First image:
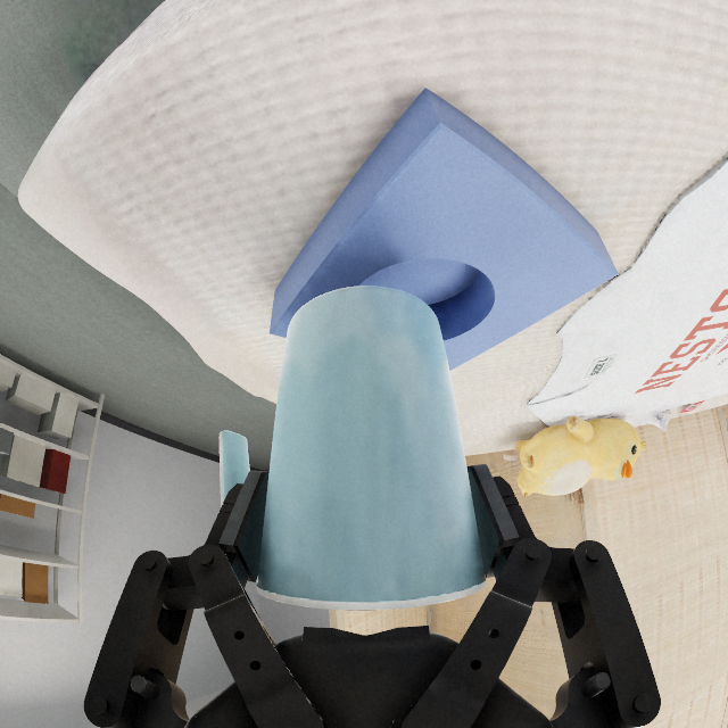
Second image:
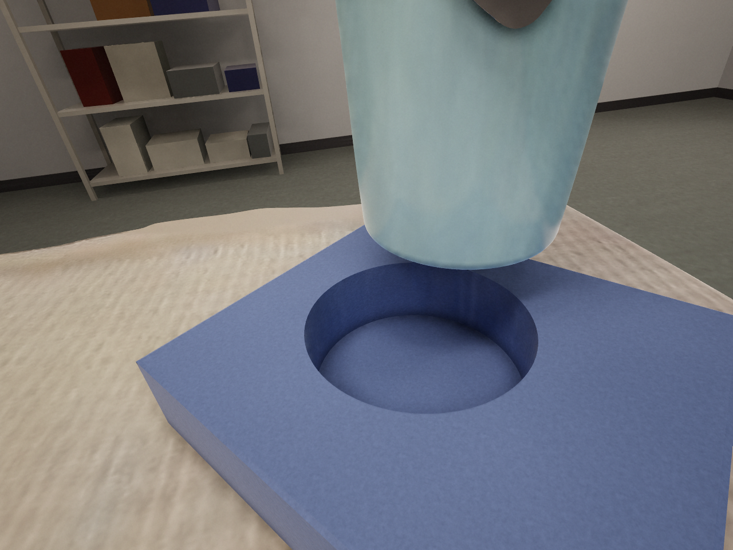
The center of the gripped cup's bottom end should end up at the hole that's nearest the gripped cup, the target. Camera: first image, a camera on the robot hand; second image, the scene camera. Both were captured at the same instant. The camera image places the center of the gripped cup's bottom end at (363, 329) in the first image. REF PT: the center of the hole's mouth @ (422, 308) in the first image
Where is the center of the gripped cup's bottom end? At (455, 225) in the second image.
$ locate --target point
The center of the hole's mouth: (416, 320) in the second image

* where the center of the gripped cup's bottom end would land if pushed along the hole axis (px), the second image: (453, 272)
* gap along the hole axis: 19.8 mm
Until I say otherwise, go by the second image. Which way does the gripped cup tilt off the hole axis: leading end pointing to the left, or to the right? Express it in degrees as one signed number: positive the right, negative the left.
-1
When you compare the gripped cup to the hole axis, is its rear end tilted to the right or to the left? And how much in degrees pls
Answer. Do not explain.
right, 1 deg
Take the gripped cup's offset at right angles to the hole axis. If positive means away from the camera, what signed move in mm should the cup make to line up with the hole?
-30.1 mm
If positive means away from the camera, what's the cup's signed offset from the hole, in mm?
+30.1 mm
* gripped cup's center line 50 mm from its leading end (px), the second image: (467, 71)
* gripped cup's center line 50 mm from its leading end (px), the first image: (366, 441)
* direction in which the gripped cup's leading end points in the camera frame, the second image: [0.06, 0.83, 0.55]
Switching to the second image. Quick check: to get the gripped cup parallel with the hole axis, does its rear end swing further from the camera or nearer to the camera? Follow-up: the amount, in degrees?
0 deg
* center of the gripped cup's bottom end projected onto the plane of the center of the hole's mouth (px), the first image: (362, 292)
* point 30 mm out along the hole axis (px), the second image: (415, 240)
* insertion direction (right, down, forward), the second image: [0.07, 0.84, 0.54]
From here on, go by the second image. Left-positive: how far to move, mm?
12.6 mm
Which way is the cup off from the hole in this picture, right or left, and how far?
Right, 12.6 mm
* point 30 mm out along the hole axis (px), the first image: (428, 362)
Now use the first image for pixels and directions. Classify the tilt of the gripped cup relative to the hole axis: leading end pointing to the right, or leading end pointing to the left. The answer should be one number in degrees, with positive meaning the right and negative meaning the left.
-1
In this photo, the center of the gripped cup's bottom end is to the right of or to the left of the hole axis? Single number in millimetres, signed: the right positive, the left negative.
-28.1
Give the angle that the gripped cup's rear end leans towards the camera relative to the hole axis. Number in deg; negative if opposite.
1
